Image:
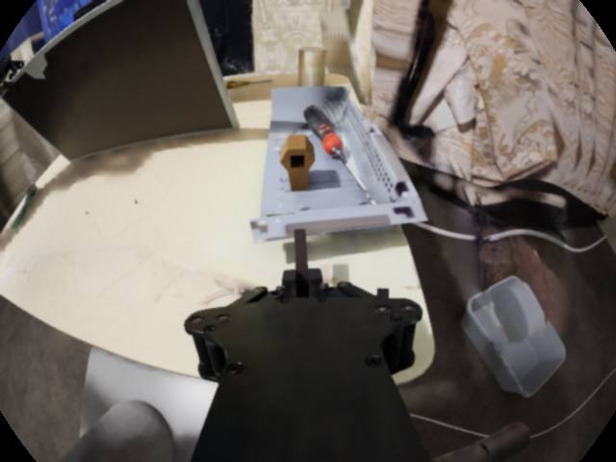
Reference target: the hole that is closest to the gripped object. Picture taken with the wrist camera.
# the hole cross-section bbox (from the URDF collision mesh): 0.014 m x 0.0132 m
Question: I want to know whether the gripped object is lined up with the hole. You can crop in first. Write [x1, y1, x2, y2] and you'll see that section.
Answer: [200, 150, 400, 350]
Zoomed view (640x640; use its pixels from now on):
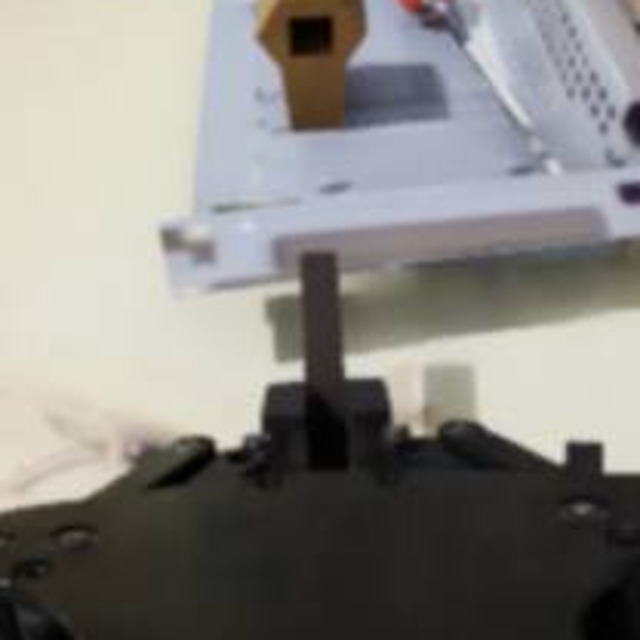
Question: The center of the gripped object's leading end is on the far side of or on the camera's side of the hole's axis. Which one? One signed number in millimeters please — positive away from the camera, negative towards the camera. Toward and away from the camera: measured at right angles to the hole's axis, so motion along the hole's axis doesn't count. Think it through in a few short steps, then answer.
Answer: Leading end at (319,261), hole at (310,36)
Gap along the axis ≈ 86.2 mm
Pushed straight in, it lands at (317,31)
Its miss has a component of 5.1 px towards the camera
Scale that way ≈ 2.77 px/mm
Offset = 5.1 / 2.77 = 1.8 mm
So: -1.8
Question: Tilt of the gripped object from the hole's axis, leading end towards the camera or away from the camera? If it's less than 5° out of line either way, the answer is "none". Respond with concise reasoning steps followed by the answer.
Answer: If it were straight, the gripped object would be seen about 51° from end-on
It's seen about 60° from end-on
Its tail end leans 60 - 51 = 9° away from the camera, so its leading end points towards the camera
So: Towards
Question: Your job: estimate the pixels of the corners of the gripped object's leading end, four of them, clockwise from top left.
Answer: (299,252), (336,250), (337,270), (302,272)
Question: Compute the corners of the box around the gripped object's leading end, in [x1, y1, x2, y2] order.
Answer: [299, 250, 337, 272]
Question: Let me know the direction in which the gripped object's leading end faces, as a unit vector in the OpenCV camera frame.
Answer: [-0.05, -0.87, 0.50]
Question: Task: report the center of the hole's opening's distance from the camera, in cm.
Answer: 23.4 cm
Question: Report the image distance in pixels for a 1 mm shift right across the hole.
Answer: 3.4
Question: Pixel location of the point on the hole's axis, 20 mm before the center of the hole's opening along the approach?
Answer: (310,78)
